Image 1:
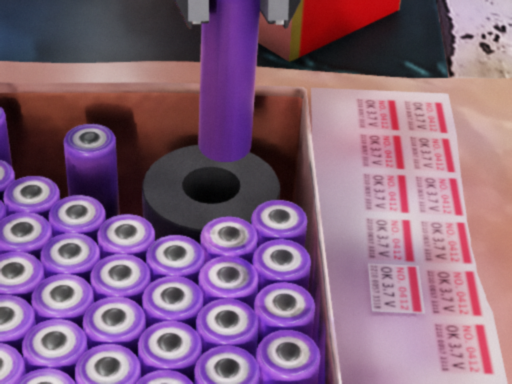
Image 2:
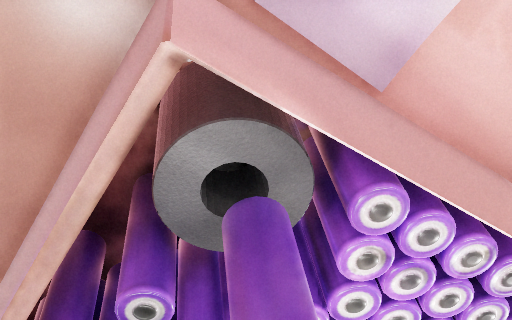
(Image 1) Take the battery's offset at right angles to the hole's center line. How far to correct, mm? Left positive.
4.3 mm
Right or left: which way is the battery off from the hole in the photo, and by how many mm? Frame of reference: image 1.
Right, 4.3 mm
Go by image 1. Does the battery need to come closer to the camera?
No.
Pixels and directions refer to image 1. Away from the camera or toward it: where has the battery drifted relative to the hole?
Toward it
